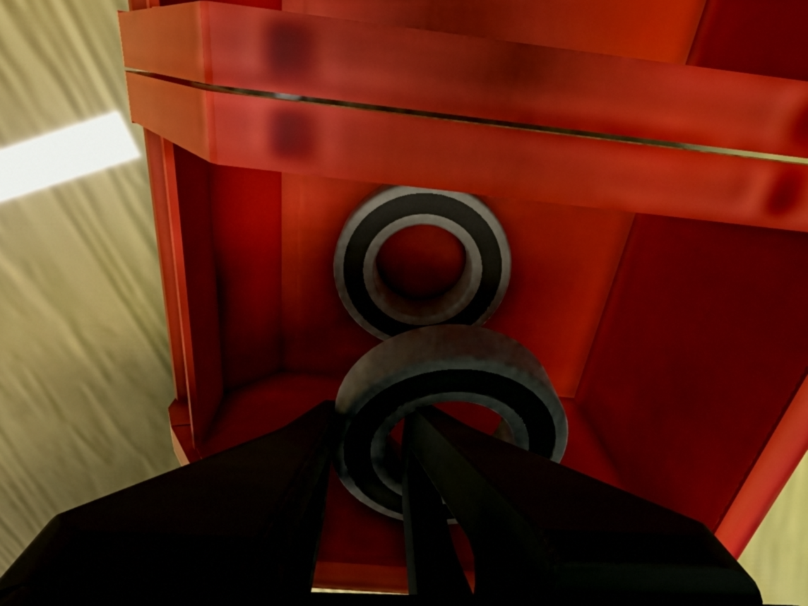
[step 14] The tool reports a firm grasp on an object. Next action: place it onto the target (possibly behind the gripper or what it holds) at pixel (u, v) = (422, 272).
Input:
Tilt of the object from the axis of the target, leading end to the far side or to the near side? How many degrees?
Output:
5 degrees to the near side
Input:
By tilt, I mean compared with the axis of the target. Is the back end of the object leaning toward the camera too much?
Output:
No
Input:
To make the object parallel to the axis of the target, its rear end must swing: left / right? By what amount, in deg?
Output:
1 degree left
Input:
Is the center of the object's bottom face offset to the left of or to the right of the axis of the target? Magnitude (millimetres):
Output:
0.6 mm right
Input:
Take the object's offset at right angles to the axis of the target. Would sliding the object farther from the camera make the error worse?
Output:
Yes
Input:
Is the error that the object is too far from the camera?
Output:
Yes
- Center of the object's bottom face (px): [443, 412]
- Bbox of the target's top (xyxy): [332, 181, 512, 349]
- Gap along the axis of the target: 37.7 mm
